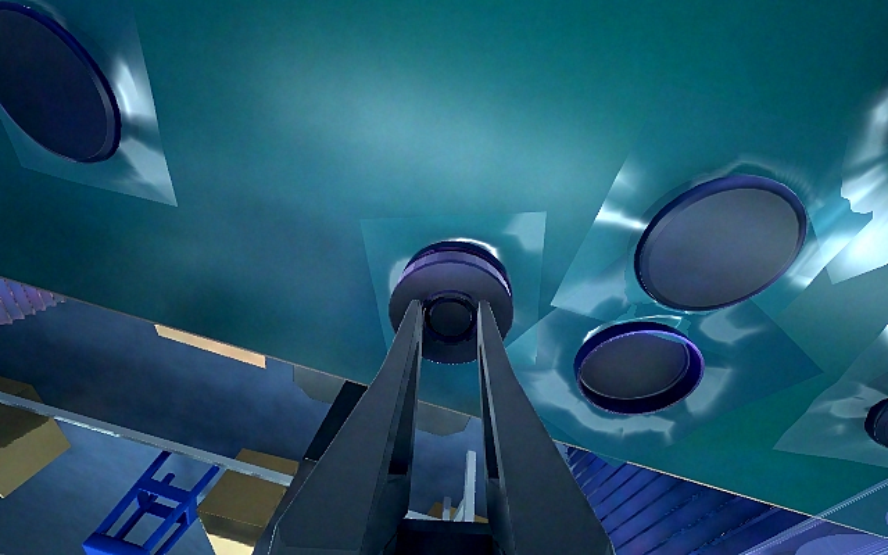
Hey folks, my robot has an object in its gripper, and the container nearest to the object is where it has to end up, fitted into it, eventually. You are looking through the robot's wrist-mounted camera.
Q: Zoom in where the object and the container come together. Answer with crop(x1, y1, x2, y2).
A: crop(330, 170, 570, 410)
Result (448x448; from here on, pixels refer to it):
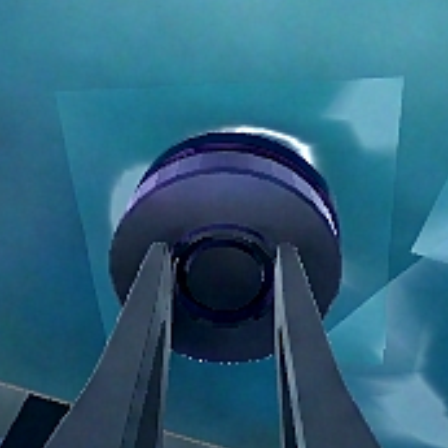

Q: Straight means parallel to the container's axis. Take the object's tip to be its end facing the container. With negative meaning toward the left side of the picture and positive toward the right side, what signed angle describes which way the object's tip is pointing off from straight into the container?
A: -5°

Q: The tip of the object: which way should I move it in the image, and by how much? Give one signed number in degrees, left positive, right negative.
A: -5°

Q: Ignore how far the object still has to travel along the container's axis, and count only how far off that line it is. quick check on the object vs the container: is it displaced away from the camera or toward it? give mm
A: toward the camera, 8 mm

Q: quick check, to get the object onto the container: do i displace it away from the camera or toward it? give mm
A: away from the camera, 8 mm

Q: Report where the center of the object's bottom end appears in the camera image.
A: (225, 249)

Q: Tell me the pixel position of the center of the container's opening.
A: (230, 244)

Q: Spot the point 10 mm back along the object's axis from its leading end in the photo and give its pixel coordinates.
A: (224, 272)

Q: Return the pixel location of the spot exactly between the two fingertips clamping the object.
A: (223, 255)

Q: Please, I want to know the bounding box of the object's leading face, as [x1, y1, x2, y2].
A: [120, 151, 332, 333]

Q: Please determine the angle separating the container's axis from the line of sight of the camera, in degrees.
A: 32

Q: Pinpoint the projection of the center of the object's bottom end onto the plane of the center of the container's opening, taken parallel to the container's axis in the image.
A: (231, 220)

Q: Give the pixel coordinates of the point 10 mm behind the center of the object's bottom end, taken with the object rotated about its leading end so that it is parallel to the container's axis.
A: (221, 272)
